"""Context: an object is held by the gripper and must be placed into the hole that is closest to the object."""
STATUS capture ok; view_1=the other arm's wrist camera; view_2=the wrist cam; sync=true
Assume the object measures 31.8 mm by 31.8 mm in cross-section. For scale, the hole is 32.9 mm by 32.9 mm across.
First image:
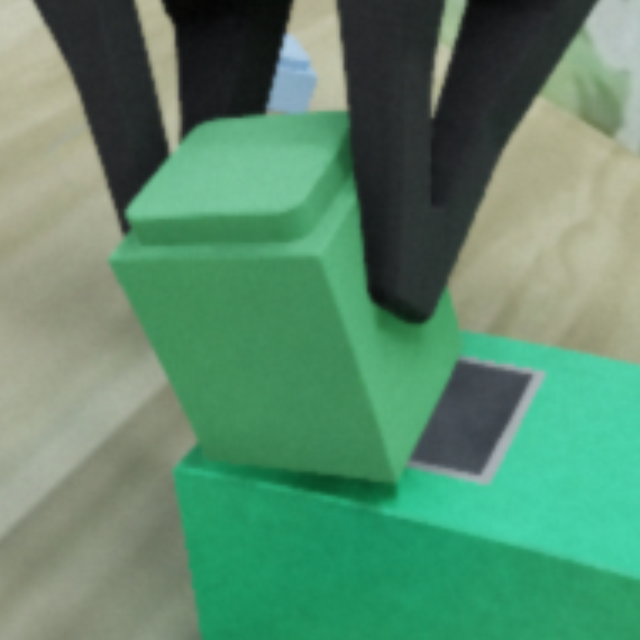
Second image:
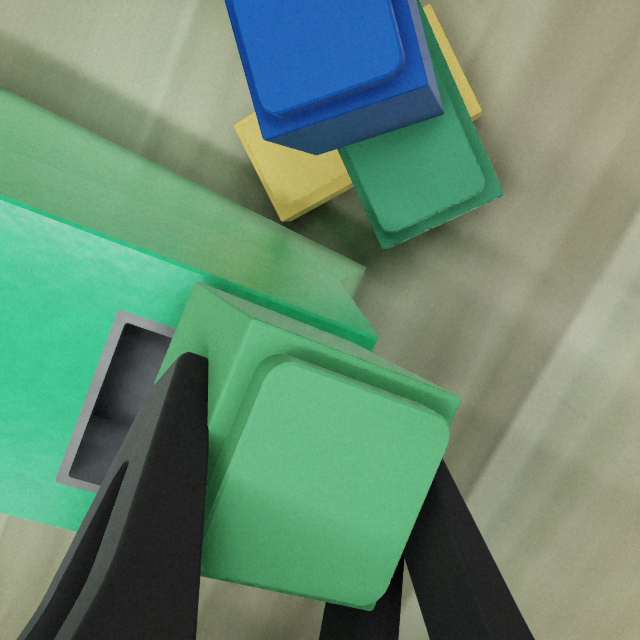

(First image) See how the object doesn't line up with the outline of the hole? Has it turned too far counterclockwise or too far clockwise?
clockwise
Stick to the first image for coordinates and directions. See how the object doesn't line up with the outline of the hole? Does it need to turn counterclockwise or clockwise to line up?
counterclockwise
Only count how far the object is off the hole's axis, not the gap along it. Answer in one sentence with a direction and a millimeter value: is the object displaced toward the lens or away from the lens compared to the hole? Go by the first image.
It is displaced 9.0 mm toward the lens.
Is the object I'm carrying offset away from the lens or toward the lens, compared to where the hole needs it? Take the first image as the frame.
It's offset toward the lens.
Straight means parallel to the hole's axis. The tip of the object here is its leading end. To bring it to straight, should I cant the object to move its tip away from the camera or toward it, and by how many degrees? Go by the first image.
Tip toward the camera, 8°
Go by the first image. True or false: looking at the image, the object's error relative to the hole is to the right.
False
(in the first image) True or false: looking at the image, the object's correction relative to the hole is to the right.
True
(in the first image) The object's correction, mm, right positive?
11.4 mm
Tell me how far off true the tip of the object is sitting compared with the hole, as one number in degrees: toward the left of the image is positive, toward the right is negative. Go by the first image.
-11°
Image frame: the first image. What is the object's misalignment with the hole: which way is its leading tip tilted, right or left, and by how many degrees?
Right, 11 degrees
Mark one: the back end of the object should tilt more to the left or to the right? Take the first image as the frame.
right
